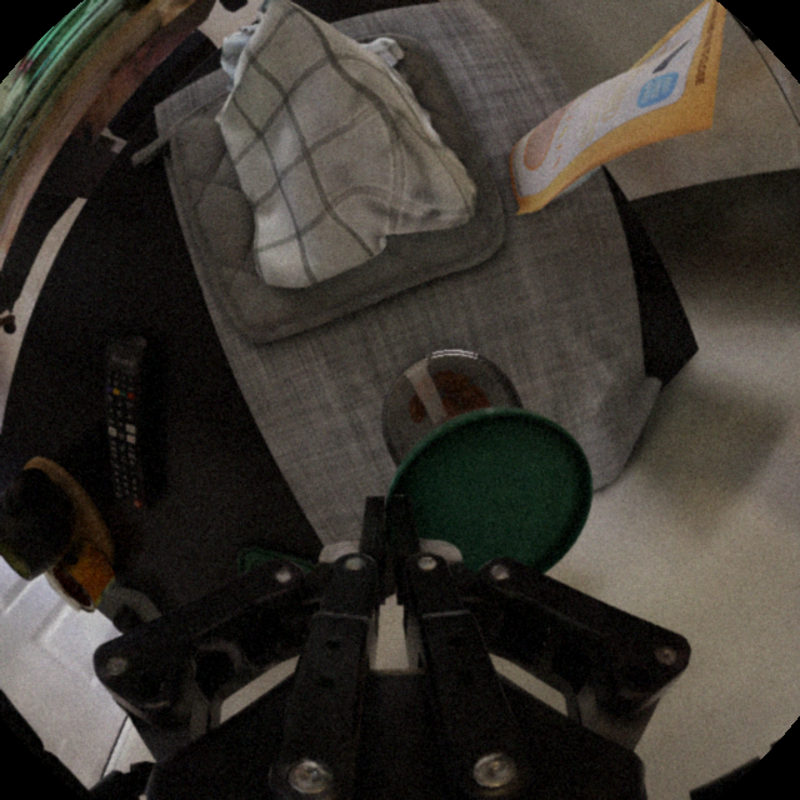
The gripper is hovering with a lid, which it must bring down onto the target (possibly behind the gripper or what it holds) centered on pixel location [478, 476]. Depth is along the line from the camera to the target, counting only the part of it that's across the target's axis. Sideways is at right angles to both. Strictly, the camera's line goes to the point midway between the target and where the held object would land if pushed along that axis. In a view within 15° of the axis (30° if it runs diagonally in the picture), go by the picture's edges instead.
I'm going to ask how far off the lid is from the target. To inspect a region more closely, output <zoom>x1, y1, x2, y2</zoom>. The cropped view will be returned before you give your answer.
<zoom>310, 340, 640, 670</zoom>
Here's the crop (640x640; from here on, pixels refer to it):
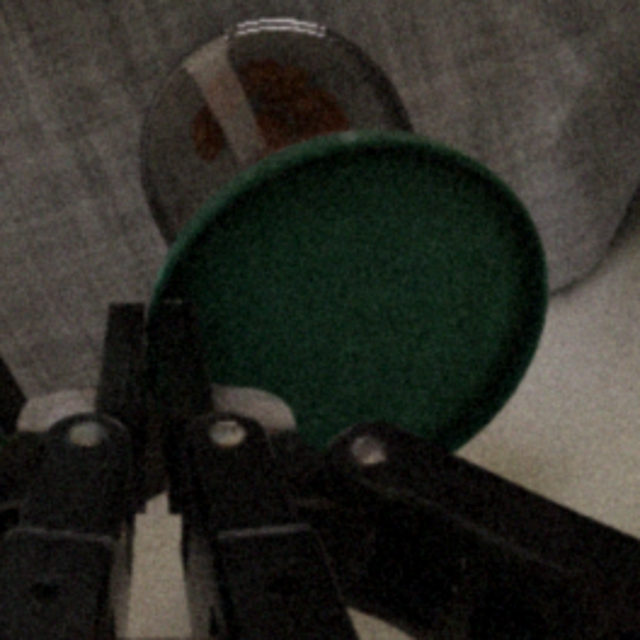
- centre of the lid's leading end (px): [353, 326]
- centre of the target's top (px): [326, 265]
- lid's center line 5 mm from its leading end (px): [359, 339]
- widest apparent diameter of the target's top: 282 px
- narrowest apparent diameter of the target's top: 234 px
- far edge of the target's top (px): [368, 360]
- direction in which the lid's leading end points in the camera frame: [-0.03, -0.24, 0.97]
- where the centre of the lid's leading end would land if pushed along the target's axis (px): [326, 265]
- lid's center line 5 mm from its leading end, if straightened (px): [359, 340]
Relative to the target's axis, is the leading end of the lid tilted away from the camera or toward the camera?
away
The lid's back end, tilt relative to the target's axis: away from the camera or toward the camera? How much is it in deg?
toward, 4°
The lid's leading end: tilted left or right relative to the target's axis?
left
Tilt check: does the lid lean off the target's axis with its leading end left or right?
left
